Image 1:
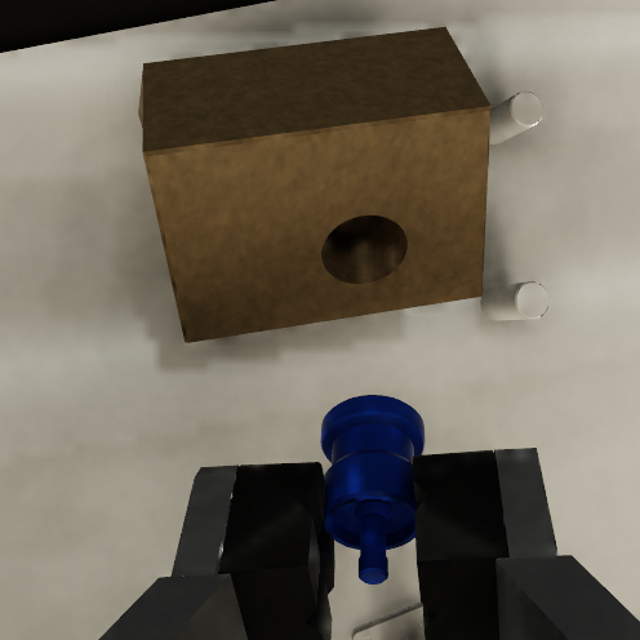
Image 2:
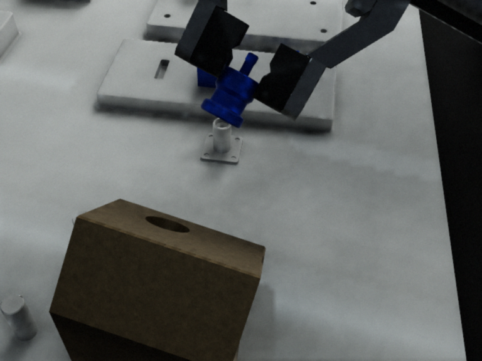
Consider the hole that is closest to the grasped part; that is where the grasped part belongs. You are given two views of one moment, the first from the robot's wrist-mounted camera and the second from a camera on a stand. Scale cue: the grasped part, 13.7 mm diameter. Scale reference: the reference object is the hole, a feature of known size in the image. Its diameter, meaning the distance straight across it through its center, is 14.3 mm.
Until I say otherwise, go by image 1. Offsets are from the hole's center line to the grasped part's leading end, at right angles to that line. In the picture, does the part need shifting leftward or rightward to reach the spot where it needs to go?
It needs shifting rightward.
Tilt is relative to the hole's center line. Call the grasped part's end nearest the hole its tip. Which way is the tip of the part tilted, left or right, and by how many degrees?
Right, 11 degrees
